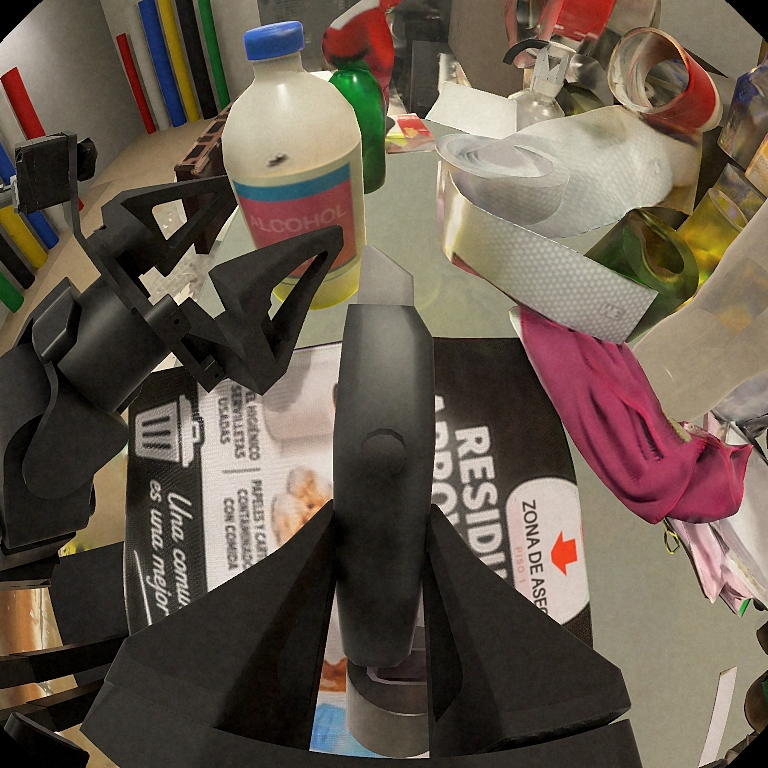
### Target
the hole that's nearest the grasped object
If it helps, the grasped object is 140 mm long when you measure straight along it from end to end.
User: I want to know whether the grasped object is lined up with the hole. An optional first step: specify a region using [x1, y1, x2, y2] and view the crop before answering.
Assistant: [290, 400, 590, 700]
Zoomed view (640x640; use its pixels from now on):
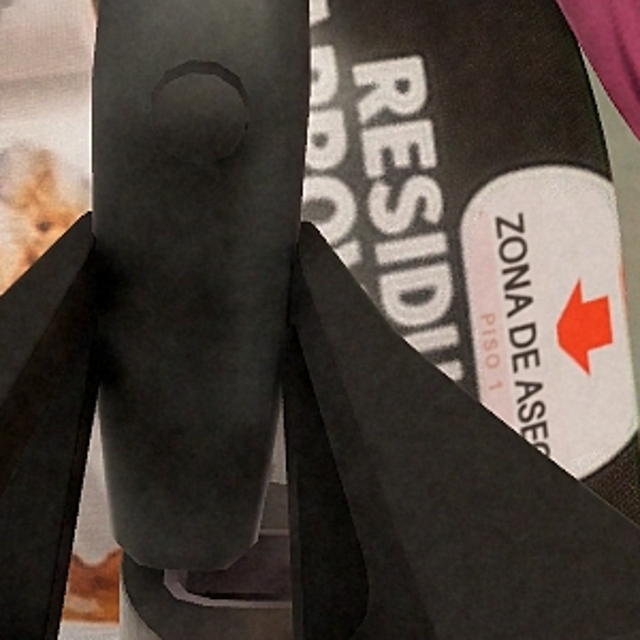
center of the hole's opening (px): [254, 566]
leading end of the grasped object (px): [183, 550]
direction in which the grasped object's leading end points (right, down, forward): [-0.04, 0.99, 0.13]
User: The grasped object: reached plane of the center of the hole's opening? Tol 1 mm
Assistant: yes
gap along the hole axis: 0.4 mm
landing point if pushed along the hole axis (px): [183, 551]
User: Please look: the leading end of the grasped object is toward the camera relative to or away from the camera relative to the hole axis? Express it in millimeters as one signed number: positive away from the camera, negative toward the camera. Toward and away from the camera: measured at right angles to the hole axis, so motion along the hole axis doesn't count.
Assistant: 1.9
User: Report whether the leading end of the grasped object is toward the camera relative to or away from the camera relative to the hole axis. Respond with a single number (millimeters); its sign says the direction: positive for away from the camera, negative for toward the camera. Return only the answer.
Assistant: 1.9
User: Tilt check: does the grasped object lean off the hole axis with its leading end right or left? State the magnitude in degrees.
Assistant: right, 1 degree
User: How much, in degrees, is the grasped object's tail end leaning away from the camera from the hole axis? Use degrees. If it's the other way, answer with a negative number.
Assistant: 0
